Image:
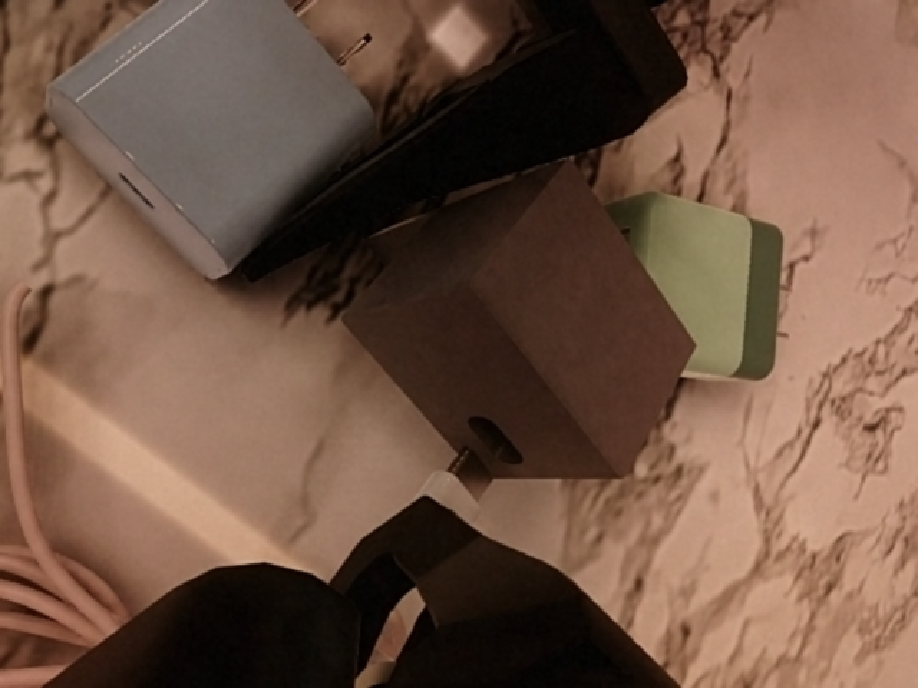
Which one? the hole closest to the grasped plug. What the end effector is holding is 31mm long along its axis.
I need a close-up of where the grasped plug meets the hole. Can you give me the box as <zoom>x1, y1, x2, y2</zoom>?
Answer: <zoom>400, 390, 550, 540</zoom>
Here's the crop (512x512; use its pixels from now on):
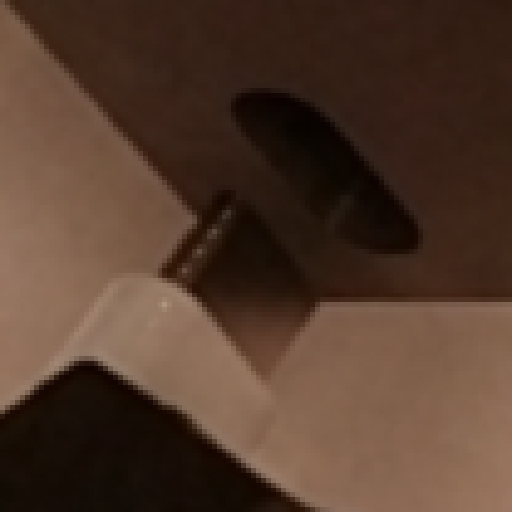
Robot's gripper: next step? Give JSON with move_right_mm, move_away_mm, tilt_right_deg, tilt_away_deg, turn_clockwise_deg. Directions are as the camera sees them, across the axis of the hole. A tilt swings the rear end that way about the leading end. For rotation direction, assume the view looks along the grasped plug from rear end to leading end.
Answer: {"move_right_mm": 0.3, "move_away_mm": -7.6, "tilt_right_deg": 1, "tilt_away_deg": 6, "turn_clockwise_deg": 0}
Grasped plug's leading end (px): [268, 248]
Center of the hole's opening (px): [326, 173]
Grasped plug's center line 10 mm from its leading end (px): [168, 392]
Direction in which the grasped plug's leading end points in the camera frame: [0.50, -0.62, 0.61]
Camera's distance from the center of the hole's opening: 13.9 cm
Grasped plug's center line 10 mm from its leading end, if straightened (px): [164, 400]
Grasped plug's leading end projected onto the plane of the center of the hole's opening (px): [282, 227]
